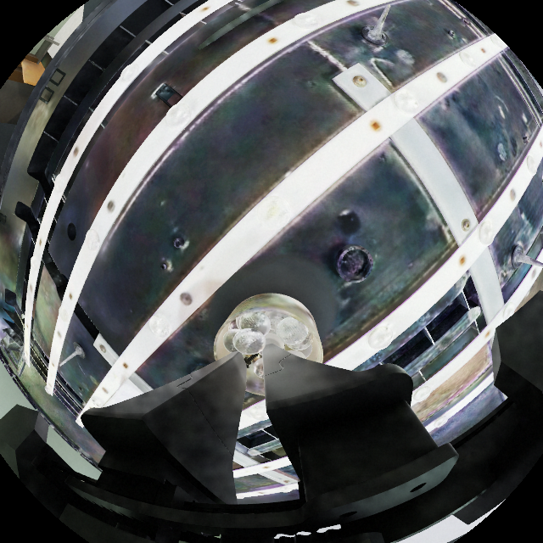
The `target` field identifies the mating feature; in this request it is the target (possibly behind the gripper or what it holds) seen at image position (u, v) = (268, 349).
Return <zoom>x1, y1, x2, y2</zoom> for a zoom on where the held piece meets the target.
<zoom>190, 270, 290, 370</zoom>
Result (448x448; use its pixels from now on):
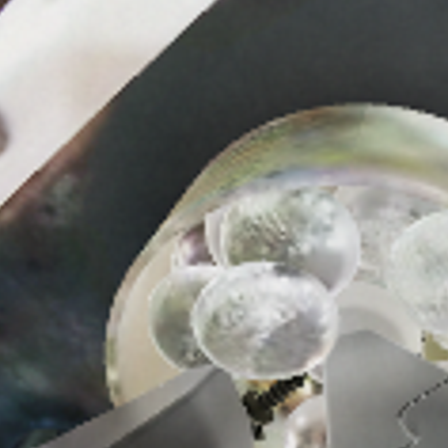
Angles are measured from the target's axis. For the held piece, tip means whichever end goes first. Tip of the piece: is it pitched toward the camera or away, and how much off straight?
Toward, 4.6°
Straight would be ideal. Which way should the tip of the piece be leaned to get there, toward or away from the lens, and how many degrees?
Away from the lens, 4.6°
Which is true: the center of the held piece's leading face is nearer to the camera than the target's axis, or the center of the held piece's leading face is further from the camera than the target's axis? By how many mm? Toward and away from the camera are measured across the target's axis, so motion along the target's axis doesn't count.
nearer, 6.9 mm
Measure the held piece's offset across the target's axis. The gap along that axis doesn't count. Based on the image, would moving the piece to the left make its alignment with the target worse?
Yes
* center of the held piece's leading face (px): [265, 317]
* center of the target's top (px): [353, 355]
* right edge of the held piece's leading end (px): [337, 327]
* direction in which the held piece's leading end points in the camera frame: [-0.07, -0.37, 0.93]
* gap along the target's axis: 6.9 mm
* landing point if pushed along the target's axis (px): [276, 285]
